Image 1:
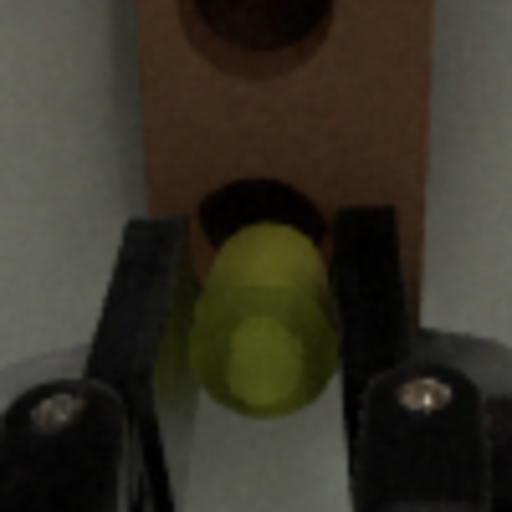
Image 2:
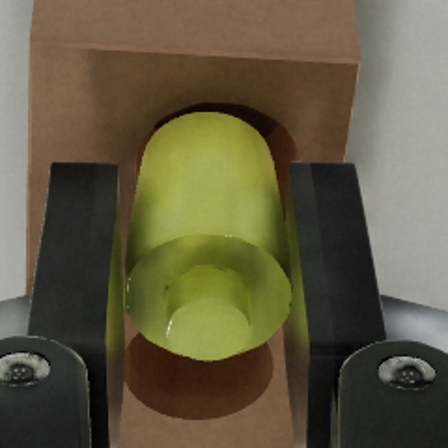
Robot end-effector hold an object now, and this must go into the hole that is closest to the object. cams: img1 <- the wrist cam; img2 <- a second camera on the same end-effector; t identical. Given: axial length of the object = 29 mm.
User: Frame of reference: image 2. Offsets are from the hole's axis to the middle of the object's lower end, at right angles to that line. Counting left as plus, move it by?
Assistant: -1.3 mm

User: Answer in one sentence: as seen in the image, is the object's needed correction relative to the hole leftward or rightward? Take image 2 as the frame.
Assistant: Its needed correction is rightward.

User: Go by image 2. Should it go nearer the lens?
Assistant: No

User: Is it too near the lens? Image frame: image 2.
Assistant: Yes

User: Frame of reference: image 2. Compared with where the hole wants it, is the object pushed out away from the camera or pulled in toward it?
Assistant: Pulled in
